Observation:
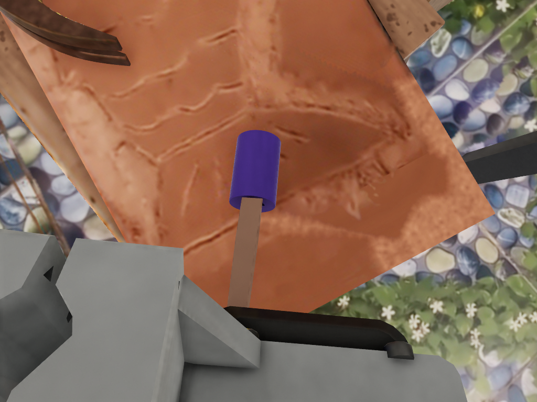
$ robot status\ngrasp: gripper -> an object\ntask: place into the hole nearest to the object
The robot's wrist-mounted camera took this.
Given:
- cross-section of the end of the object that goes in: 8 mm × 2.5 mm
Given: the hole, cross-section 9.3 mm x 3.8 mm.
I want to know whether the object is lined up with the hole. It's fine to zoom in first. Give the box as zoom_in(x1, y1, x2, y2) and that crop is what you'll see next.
zoom_in(170, 160, 300, 290)
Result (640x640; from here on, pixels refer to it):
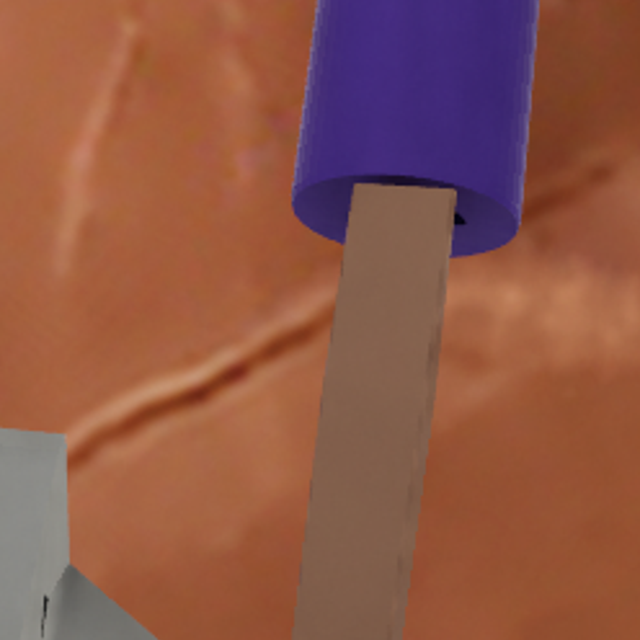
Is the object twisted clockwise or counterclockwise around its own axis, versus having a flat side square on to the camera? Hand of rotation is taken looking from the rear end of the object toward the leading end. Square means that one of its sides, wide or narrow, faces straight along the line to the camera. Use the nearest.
Counterclockwise
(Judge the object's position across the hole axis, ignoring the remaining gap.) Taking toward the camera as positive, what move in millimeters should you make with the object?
-8.3 mm
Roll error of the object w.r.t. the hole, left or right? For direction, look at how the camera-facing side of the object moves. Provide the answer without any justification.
Right
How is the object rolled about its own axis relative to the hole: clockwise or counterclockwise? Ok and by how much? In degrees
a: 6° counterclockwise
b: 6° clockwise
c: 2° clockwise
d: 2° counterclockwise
b
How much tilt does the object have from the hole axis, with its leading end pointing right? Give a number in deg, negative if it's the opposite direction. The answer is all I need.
+1
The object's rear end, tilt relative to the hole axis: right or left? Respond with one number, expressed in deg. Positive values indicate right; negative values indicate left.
-1
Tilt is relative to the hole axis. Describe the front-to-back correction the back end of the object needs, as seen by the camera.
Leaning toward the camera
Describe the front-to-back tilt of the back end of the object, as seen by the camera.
Leaning away from the camera
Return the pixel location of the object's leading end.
(405, 187)
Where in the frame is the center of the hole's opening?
(405, 218)
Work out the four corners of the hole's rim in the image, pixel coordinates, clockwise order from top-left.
(341, 212), (451, 206), (468, 224), (360, 229)
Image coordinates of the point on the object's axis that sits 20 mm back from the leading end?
(370, 457)
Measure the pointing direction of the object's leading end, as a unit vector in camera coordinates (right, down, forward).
[0.12, -0.97, 0.20]
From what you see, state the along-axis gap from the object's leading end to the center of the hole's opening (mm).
0.7 mm
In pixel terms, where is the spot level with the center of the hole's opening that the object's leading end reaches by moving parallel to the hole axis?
(406, 178)
